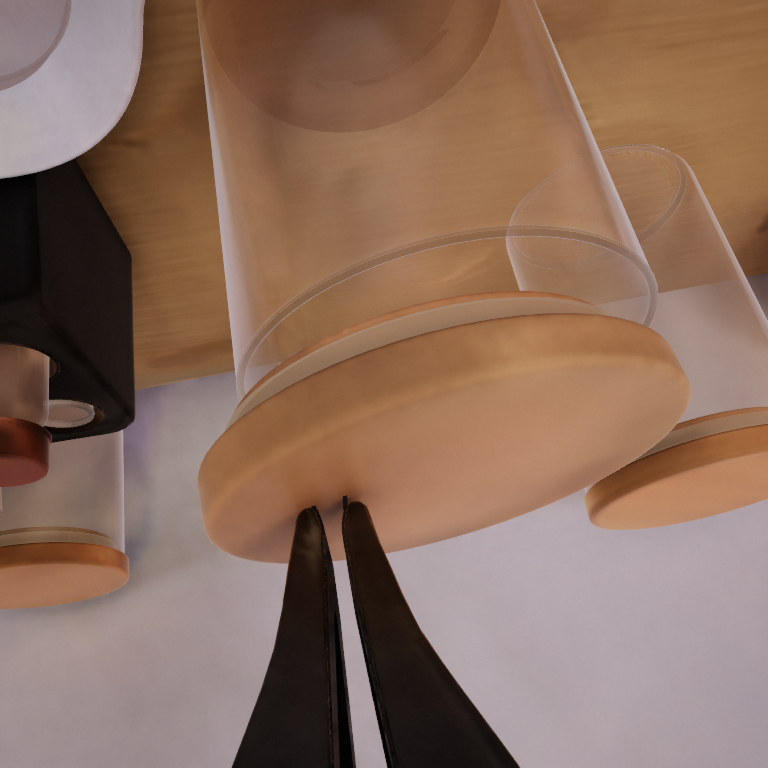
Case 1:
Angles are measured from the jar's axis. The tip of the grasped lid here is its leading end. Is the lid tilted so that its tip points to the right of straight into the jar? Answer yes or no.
no

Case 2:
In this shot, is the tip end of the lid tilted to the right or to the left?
It's tilted to the left.

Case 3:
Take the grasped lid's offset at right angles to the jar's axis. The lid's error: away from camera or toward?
Toward the camera.

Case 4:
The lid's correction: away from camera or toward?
Away from the camera.

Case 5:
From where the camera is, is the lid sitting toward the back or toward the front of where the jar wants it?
front

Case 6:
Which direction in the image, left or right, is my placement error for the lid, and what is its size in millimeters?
Left, 6.9 mm
